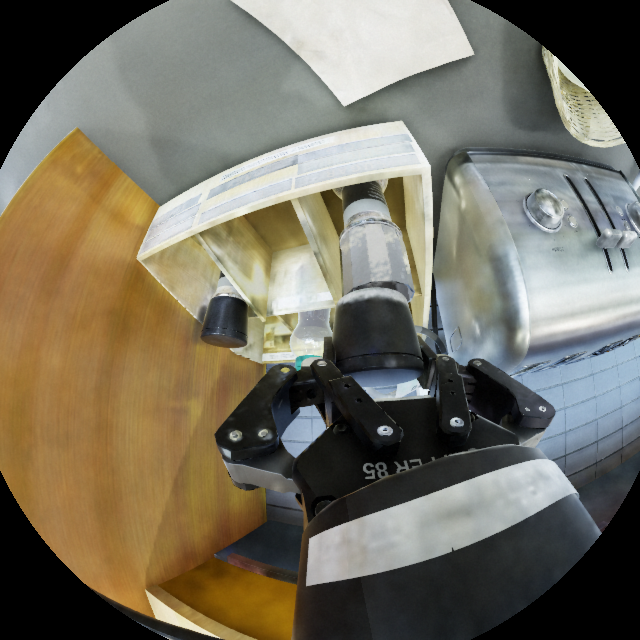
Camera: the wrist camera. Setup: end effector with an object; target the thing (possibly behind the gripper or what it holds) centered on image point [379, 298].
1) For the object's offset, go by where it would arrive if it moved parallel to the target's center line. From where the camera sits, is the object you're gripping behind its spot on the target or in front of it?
Behind

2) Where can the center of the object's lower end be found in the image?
(371,306)

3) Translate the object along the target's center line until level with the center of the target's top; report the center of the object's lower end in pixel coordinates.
(371,301)

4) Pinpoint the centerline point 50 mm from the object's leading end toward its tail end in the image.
(376,377)

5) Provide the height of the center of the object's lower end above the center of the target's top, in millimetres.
4 mm

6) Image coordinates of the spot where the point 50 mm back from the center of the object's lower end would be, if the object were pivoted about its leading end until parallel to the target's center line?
(376,378)

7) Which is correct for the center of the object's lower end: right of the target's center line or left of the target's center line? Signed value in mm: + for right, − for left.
-6

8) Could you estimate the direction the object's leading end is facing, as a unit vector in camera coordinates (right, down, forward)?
[0.02, -0.91, 0.42]

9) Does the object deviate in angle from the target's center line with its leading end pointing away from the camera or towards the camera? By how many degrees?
Away, 3°

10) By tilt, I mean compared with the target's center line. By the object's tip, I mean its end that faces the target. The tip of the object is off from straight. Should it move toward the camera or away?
toward
